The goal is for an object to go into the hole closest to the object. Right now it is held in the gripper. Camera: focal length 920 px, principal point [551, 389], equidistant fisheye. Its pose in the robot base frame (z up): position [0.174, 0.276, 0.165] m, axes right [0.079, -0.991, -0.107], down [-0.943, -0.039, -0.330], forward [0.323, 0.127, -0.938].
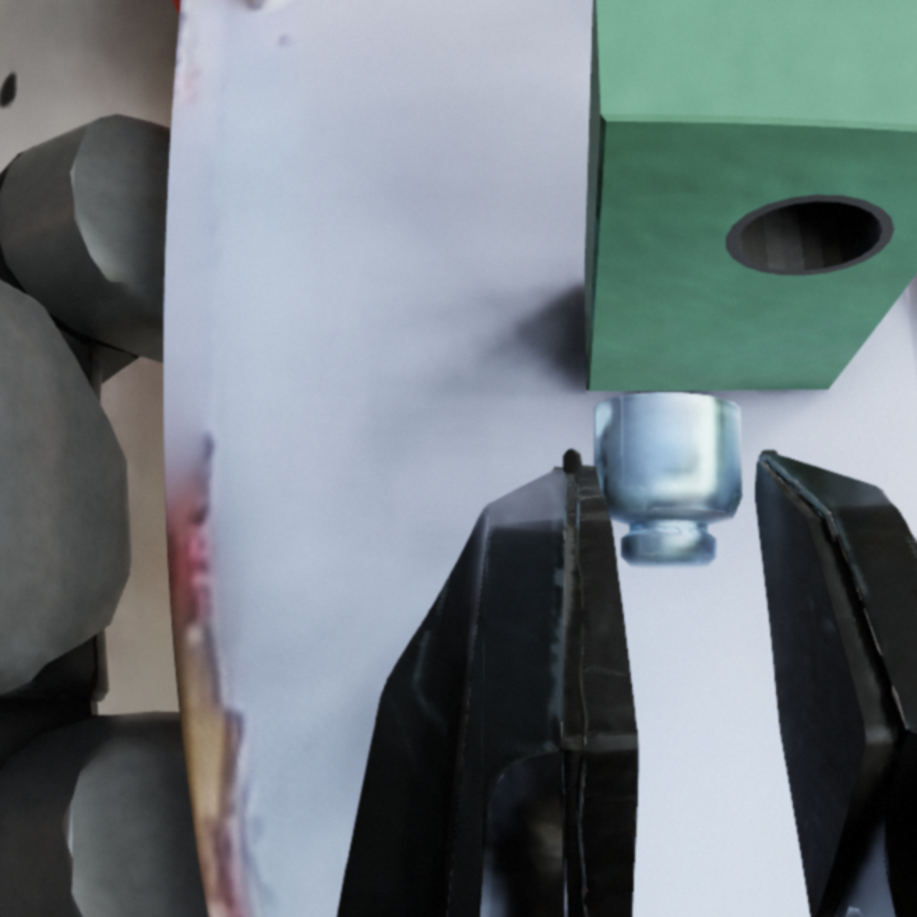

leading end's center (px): [666, 409]
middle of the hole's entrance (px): [810, 238]
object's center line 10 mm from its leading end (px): [668, 493]
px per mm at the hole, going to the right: 7.6
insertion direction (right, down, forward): [0.00, -0.94, 0.33]
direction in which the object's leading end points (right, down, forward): [0.01, -0.96, 0.27]
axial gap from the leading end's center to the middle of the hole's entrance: 22.8 mm
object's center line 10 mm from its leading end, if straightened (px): [670, 492]
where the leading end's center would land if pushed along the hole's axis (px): [658, 238]
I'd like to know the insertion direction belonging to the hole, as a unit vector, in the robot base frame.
[1.00, 0.08, 0.00]
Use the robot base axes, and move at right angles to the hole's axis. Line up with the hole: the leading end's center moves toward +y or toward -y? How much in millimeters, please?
19.7 mm -y
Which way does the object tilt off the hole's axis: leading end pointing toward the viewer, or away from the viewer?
toward
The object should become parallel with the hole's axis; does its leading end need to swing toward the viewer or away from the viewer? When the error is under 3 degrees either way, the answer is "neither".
away
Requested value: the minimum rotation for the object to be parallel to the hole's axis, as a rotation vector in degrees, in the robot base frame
[0, 4, 1]
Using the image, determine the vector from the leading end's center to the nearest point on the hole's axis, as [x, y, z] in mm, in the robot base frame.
[1.6, -19.7, -1.2]
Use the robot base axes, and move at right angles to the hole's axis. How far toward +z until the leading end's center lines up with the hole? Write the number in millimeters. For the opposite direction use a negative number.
-1.2
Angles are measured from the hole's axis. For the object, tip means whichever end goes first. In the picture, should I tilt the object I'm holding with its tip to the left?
Yes
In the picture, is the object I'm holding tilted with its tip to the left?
No
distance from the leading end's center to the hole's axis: 19.8 mm
